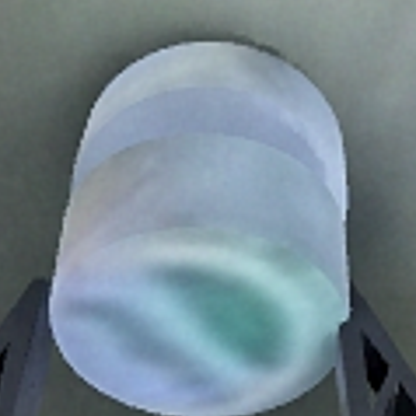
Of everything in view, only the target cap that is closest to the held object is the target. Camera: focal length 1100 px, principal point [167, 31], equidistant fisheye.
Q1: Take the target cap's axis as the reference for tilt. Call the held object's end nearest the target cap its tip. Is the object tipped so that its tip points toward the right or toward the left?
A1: Its tip points toward the left.

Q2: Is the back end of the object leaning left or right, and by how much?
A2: Right, 2°

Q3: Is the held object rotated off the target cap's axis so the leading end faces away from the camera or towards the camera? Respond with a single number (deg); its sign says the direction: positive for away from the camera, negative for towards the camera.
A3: -10

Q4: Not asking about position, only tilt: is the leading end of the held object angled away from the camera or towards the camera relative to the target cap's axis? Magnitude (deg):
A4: 10° towards
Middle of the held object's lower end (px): [203, 239]
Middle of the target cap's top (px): [207, 211]
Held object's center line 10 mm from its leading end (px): [200, 302]
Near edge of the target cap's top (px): [220, 87]
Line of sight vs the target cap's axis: 33°
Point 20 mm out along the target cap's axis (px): [196, 312]
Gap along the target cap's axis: 6.5 mm
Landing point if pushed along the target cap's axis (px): [207, 209]
